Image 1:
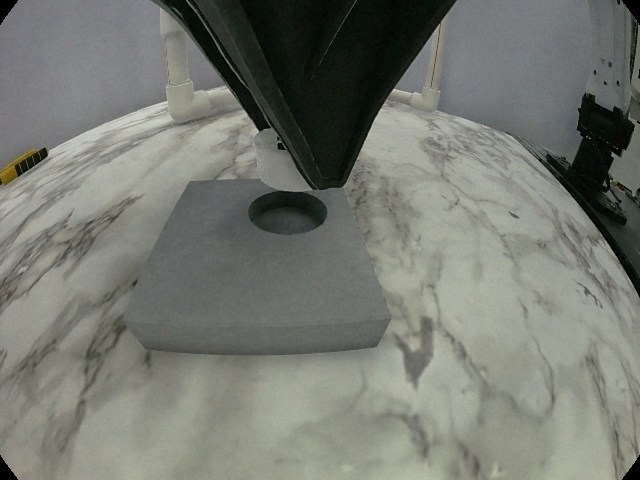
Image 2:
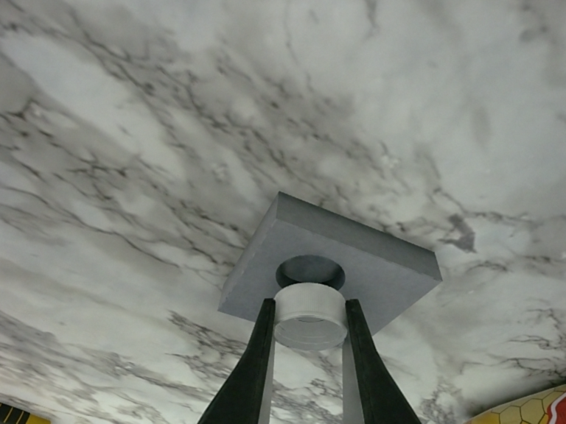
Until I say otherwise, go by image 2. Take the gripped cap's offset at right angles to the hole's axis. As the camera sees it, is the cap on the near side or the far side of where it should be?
the near side

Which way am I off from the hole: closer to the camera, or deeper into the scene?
Closer to the camera.

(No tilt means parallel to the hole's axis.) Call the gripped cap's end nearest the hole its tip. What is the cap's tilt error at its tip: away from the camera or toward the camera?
The tip is off by 4° toward the camera.

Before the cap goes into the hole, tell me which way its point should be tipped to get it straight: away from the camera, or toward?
Away

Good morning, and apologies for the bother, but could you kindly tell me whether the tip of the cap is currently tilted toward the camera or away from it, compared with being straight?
Toward
